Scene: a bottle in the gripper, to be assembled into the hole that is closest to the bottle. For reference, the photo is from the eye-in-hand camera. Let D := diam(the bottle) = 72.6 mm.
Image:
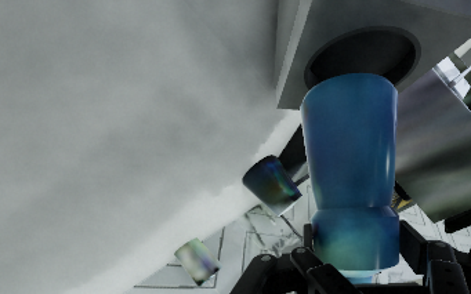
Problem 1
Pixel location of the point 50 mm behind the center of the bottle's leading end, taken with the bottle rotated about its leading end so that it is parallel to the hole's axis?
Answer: (350, 164)

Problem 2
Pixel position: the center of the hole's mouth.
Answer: (358, 73)

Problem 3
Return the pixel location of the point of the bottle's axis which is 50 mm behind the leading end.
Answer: (350, 165)

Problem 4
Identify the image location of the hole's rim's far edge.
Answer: (359, 98)

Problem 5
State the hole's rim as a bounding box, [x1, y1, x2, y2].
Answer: [308, 30, 415, 100]

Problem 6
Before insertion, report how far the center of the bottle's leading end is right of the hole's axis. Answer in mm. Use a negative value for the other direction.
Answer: -10.2

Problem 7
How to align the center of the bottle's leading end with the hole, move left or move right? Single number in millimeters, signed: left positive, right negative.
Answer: -10.2

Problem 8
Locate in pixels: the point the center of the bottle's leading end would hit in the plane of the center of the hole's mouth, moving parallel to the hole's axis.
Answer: (345, 83)

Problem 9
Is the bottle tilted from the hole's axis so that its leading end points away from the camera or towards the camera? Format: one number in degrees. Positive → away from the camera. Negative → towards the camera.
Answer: 0

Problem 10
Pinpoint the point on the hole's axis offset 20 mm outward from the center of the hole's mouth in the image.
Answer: (360, 100)

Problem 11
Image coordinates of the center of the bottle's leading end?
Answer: (346, 100)

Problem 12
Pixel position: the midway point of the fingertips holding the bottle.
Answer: (352, 230)

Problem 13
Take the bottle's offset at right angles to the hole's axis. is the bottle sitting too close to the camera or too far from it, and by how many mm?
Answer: too far from the camera, 8.7 mm

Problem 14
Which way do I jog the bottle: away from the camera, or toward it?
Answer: toward
